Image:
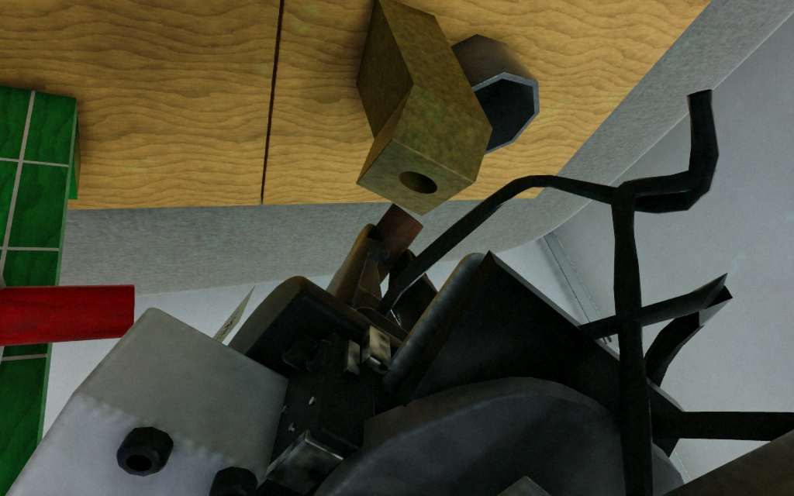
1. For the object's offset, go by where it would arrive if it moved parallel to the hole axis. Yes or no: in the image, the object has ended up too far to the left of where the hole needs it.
No
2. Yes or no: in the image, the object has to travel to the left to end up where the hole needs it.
Yes
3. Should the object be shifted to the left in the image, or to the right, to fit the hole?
It should be shifted to the left.
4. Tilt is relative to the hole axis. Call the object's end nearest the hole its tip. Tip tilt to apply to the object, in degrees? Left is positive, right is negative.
+17°
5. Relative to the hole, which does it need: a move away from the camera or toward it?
away
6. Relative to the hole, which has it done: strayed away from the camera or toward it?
toward
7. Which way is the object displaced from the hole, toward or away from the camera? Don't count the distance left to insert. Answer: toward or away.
toward
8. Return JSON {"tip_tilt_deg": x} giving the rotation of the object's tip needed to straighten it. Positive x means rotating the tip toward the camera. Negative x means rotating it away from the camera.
{"tip_tilt_deg": -20}
